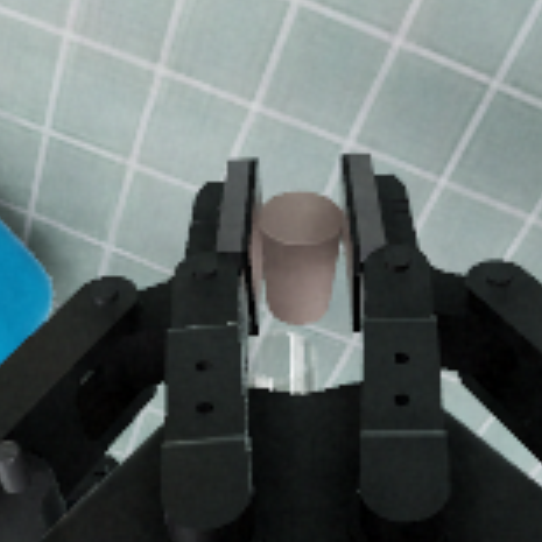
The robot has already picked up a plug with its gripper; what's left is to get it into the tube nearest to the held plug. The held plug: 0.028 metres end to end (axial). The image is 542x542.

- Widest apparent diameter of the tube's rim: 65 px
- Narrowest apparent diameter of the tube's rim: 45 px
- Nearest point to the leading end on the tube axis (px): [275, 295]
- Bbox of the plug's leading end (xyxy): [266, 282, 329, 326]
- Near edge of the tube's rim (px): [280, 377]
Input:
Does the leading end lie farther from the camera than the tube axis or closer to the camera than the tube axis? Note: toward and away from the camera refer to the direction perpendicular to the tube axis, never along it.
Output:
Closer
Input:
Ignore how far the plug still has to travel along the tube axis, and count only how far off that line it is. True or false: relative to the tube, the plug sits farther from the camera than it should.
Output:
False
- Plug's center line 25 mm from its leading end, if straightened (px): [294, 220]
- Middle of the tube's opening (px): [279, 354]
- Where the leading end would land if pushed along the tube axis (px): [300, 362]
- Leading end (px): [297, 303]
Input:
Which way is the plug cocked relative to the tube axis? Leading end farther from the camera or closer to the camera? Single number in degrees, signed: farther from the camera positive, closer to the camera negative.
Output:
+4
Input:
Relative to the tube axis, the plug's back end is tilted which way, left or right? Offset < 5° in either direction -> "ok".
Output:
ok
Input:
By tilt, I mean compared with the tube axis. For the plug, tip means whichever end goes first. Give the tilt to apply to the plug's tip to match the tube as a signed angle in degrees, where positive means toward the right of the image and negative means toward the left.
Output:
+3°
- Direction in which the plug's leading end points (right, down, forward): [-0.05, 0.76, 0.65]
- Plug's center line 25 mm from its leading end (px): [300, 224]
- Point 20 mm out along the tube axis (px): [275, 296]
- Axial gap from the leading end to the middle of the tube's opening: 20.3 mm
